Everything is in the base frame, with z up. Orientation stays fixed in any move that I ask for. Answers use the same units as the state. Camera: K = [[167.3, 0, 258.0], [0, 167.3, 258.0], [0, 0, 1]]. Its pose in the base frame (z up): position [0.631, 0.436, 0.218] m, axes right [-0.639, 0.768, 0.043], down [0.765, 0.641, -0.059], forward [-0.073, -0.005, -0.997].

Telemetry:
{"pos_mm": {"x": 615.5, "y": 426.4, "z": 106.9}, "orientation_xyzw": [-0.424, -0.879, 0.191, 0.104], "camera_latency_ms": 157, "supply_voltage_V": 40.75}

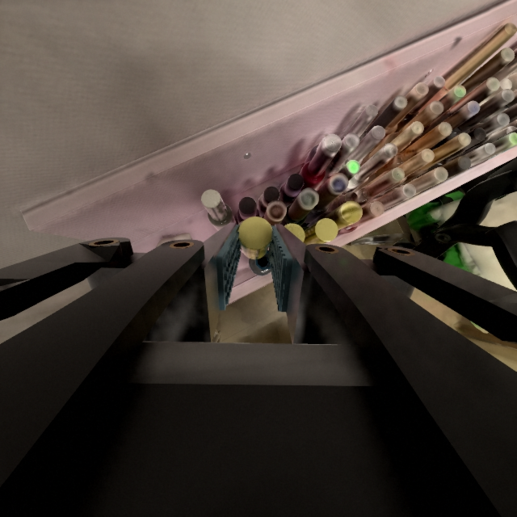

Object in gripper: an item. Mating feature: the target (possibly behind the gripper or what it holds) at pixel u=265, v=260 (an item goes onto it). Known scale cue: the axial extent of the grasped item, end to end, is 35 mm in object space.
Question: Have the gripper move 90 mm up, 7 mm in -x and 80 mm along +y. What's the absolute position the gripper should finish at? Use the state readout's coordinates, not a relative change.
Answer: {"x": 608.5, "y": 506.4, "z": 196.9}
